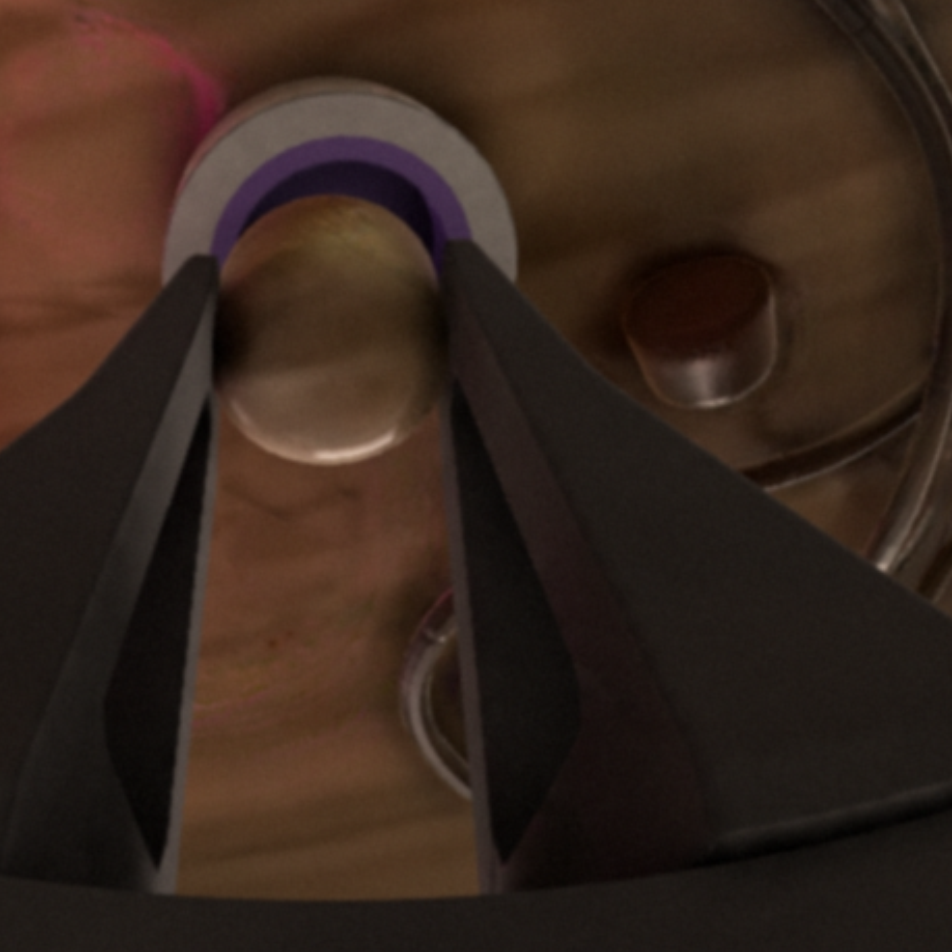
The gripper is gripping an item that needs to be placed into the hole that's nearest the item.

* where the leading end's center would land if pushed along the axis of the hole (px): (314, 250)
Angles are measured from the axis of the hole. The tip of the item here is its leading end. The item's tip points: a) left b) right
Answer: b
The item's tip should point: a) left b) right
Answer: a
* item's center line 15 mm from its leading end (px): (328, 344)
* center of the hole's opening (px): (342, 269)
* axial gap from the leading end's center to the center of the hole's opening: 24.4 mm
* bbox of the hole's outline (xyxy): [232, 160, 450, 372]
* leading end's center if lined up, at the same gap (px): (359, 320)
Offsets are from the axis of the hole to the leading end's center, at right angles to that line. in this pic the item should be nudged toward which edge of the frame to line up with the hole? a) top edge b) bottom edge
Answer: b
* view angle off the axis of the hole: 16°
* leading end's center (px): (327, 298)
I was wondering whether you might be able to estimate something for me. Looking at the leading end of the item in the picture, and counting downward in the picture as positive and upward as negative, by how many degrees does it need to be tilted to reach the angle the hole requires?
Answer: +2°
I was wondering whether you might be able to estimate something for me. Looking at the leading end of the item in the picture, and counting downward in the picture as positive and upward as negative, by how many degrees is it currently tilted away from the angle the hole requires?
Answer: -2°
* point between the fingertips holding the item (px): (328, 292)
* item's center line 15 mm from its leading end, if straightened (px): (337, 338)
